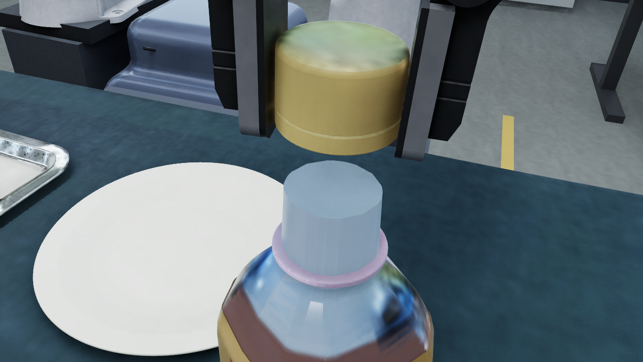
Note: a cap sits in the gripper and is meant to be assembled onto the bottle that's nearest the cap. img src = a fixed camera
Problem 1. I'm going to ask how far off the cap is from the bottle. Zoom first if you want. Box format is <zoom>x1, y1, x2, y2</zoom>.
<zoom>210, 0, 470, 260</zoom>
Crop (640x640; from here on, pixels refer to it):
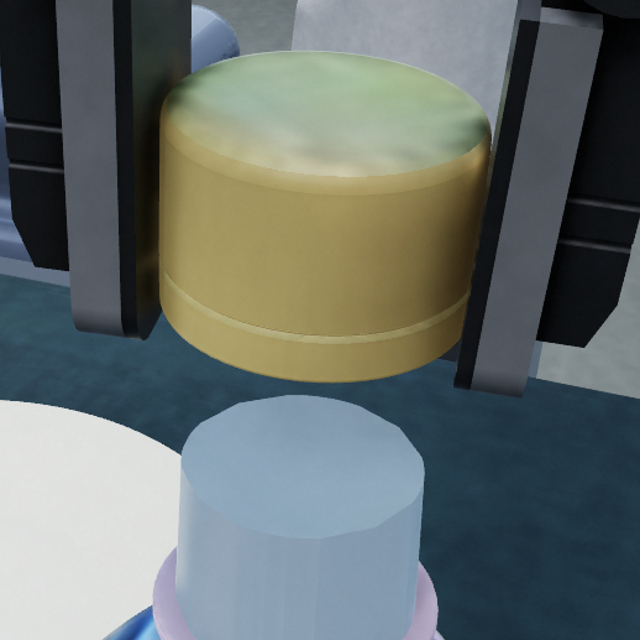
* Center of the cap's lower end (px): [314, 299]
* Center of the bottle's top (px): [302, 461]
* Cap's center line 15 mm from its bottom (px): [324, 164]
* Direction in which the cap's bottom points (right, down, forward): [-0.05, 0.81, 0.59]

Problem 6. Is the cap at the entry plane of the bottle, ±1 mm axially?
No
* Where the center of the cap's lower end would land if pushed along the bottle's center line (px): [304, 450]
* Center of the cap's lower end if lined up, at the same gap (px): [313, 309]
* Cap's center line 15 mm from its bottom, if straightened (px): [323, 163]

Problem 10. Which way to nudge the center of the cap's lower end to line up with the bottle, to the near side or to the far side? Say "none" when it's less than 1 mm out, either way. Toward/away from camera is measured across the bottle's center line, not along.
Near side

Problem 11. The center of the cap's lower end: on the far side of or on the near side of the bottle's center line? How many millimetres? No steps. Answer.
2.1 mm to the far side

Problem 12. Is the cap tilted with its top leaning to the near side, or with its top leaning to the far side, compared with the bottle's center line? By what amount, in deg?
1 deg to the near side

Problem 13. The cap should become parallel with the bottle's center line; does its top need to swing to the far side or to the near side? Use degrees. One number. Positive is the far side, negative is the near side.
1
